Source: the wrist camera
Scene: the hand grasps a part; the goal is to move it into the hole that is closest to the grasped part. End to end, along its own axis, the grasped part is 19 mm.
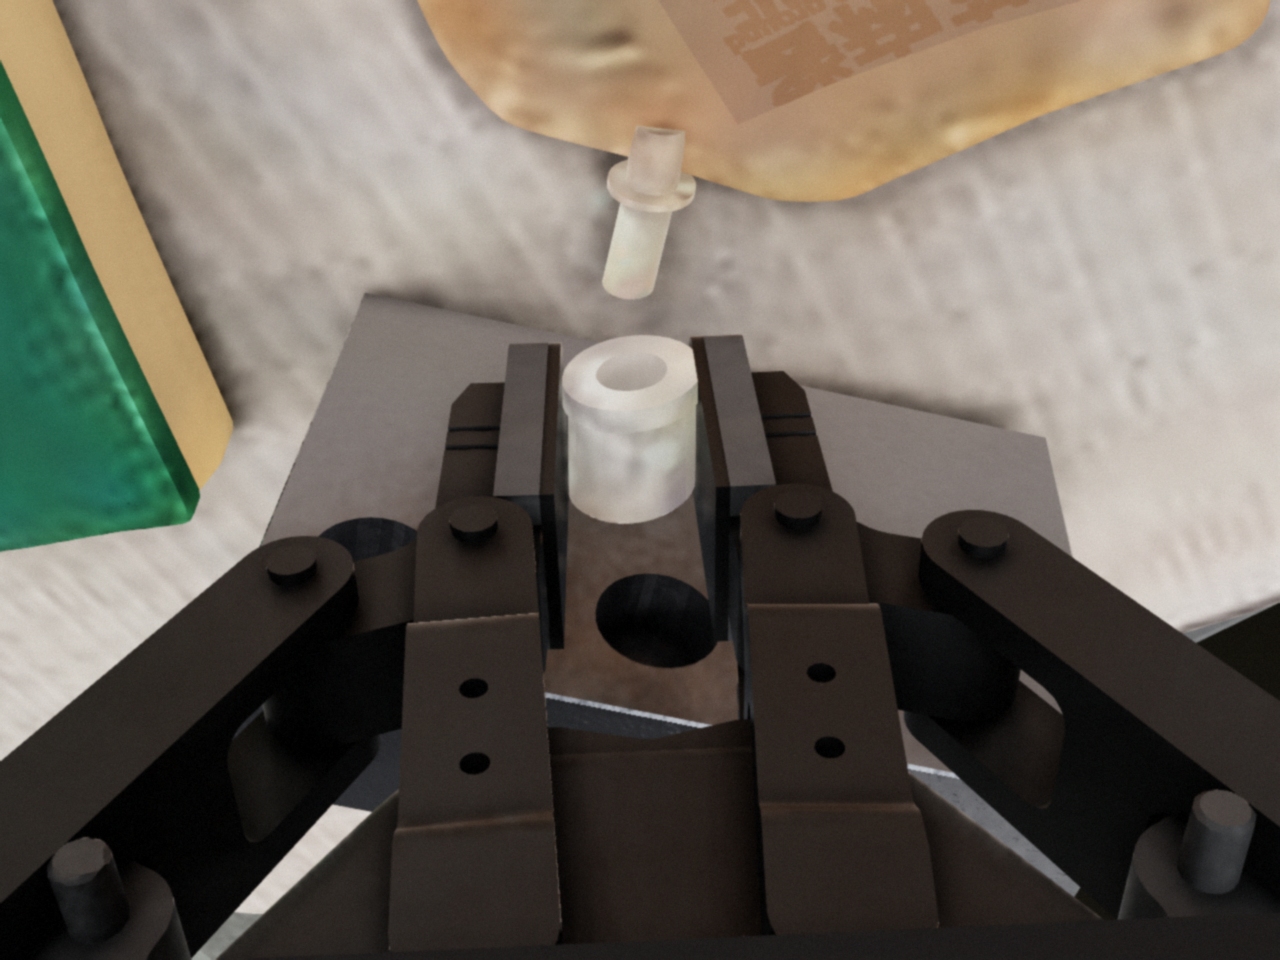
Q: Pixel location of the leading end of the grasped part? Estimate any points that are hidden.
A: [629, 493]

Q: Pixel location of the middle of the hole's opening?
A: [657, 619]

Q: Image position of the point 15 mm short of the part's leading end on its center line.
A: [630, 394]

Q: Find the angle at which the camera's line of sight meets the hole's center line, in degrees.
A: 46 deg

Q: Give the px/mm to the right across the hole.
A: 7.0

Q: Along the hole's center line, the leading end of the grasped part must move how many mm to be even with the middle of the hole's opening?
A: 25 mm

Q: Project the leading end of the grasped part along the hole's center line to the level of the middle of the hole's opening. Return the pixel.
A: [595, 625]

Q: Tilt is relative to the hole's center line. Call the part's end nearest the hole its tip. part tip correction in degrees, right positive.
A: -12

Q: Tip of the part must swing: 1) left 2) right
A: 1

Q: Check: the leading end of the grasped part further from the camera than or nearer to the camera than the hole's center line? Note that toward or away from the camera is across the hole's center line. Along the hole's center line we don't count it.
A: Nearer

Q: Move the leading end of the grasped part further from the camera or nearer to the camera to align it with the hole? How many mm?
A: Further, 5 mm

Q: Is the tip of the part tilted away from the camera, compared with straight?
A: No

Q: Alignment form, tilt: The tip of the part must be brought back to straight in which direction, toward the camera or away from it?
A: The tip must be brought back 4° away from the camera.

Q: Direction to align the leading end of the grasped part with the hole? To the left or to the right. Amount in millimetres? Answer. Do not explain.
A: Right, 8 mm

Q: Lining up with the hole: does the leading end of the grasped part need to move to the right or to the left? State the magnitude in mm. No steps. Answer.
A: Right, 8 mm
